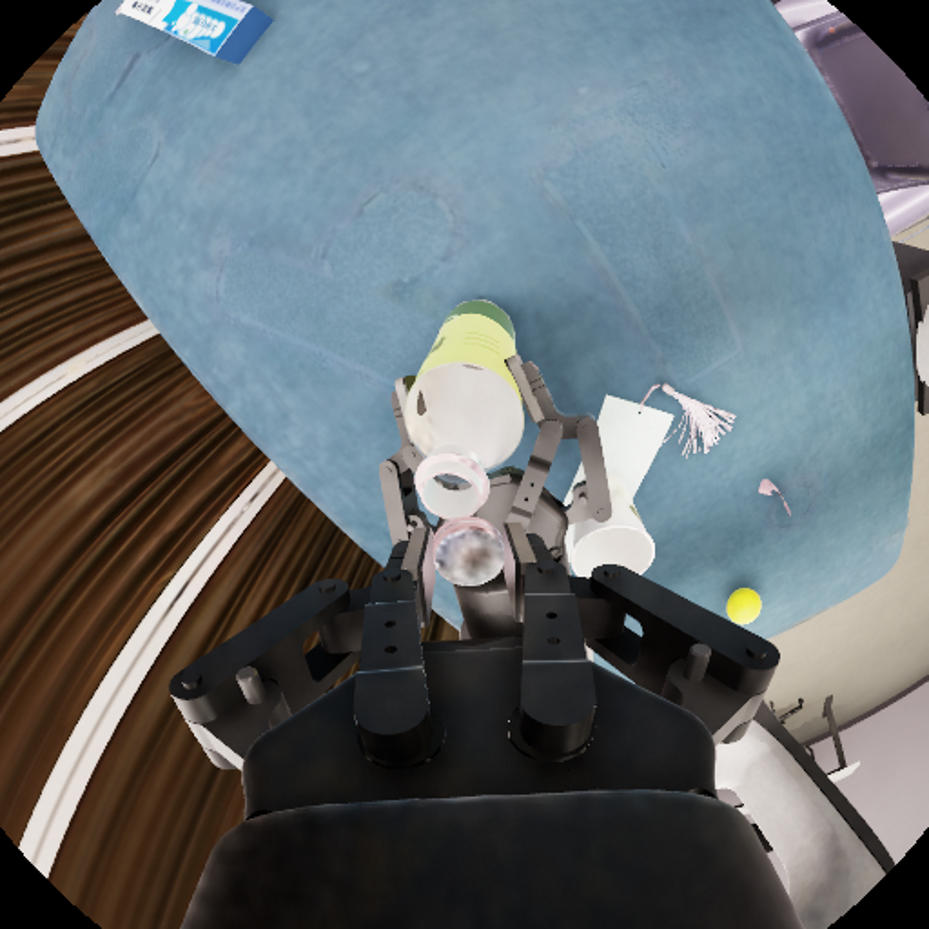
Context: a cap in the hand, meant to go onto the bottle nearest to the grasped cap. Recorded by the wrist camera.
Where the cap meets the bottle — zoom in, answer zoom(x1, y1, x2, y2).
zoom(350, 420, 540, 610)
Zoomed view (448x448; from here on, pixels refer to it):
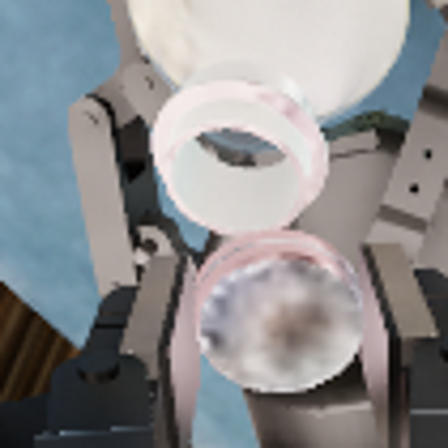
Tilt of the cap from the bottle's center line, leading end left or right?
Left
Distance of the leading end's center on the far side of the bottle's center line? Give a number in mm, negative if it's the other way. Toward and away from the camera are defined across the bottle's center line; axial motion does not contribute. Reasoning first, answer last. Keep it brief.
Leading end at (276, 301), bottle at (234, 182)
Gap along the axis ≈ 10.7 mm
Pushed straight on, it lands at (285, 258)
Its miss has a component of 61.9 px away from the camera
Scale that way ≈ 4.33 px/mm
Offset = 61.9 / 4.33 = 14.3 mm
=> 14.3
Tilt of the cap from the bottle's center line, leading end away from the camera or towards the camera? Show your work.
Leading end at (276, 301)
10 mm back along its center line: (278, 335)
If it were straight, that would be at (267, 344)
The difference has a component of 9.5 px towards the camera
At about 4.11 px/mm, that's 9.5 / 4.11 = 2.3 mm
Its rear end leans asin(2.3 / 10) = 13° that way, so its leading end points away from the camera
=> Away
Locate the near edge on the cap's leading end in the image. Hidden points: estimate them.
(293, 229)
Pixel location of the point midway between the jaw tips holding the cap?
(278, 319)
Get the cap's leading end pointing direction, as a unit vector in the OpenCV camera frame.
[-0.01, -0.38, 0.93]
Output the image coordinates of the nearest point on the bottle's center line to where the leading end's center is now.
(222, 223)
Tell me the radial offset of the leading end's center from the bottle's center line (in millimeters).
18.4
